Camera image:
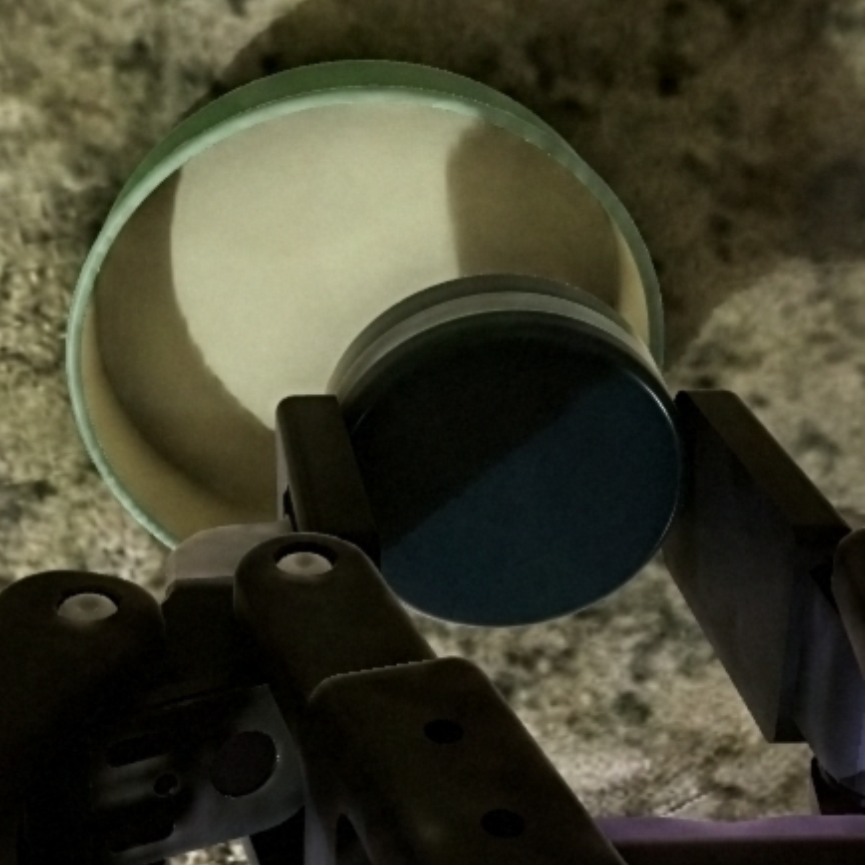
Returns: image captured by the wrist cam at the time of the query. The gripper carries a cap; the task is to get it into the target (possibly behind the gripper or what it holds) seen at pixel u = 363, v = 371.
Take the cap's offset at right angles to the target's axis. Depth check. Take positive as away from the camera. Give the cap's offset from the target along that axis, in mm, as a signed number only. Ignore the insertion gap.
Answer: +5.3
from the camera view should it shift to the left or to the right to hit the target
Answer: to the left
